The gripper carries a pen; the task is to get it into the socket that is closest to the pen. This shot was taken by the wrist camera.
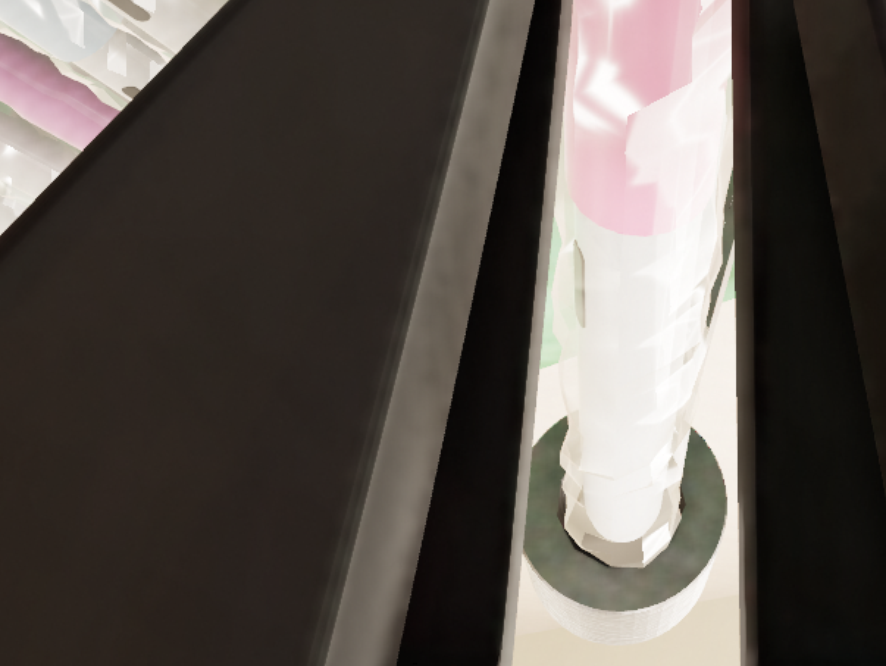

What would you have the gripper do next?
Swing the pen's tail end 8° toward the bottom of the picture, pivoting on its leading end. Move the pen 2.8 mm toward the top of the picture. Then push it straight in.
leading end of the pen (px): (622, 514)
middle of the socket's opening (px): (621, 501)
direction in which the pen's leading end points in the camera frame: [-0.07, 0.59, 0.80]
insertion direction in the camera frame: [-0.06, 0.48, 0.87]
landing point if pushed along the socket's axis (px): (622, 520)
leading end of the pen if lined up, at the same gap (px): (621, 495)
